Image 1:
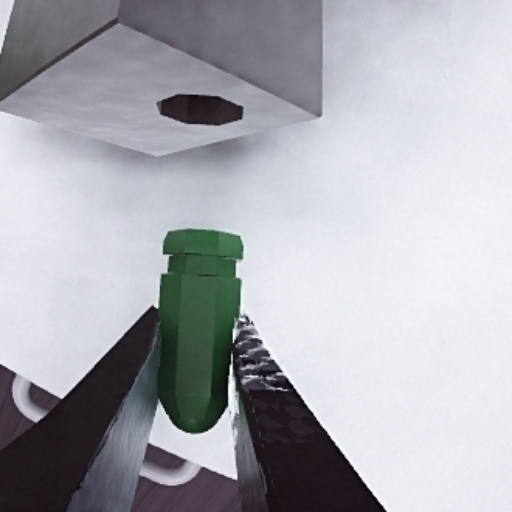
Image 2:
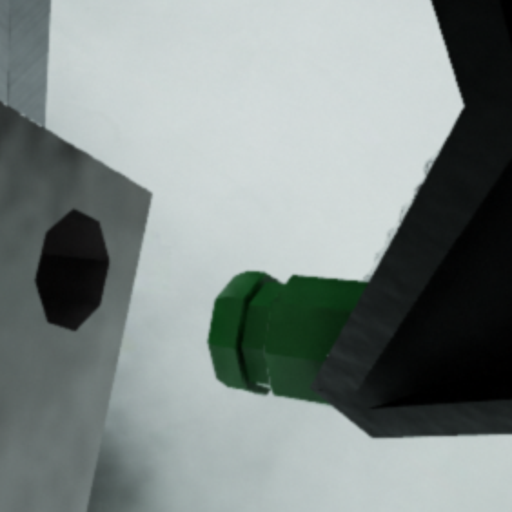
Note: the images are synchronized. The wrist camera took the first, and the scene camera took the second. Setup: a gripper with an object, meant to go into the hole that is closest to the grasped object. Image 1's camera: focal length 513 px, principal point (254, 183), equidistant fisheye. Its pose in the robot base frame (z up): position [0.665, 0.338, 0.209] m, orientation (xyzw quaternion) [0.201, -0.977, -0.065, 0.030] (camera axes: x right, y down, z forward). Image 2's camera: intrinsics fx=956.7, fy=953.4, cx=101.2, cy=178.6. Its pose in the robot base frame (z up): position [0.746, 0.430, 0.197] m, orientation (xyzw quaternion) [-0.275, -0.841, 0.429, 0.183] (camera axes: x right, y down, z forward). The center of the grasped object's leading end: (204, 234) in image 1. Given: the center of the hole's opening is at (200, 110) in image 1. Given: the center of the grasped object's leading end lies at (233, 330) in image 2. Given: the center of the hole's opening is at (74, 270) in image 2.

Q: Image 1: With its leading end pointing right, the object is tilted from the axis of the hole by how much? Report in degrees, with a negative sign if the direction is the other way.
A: 0
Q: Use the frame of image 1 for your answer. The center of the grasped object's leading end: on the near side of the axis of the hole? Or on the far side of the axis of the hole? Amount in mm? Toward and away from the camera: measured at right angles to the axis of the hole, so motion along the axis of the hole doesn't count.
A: far side, 8.9 mm
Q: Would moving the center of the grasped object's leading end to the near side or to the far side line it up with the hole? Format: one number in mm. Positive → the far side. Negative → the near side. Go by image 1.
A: -8.9
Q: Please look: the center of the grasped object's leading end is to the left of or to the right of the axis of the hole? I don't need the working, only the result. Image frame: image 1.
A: right
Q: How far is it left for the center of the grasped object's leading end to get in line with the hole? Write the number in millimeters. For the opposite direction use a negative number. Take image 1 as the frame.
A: 3.0
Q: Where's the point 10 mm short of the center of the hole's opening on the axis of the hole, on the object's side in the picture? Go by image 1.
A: (196, 156)
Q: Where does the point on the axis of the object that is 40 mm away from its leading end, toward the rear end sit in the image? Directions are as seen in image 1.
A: (193, 416)
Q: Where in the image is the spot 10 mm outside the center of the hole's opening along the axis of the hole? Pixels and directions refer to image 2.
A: (127, 276)
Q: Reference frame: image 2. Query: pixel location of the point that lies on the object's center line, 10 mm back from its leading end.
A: (296, 339)
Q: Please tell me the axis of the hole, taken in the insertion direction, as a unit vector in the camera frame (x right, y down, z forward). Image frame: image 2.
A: [-0.82, -0.04, 0.57]
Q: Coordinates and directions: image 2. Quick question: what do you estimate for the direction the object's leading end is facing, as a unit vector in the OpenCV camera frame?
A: [-0.81, -0.03, 0.58]
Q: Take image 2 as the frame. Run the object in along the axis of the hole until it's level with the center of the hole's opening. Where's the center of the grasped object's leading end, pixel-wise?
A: (95, 310)
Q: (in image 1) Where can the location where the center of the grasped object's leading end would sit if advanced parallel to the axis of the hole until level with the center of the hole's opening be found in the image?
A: (212, 125)
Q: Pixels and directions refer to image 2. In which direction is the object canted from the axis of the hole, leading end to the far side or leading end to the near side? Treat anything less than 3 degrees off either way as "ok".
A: ok
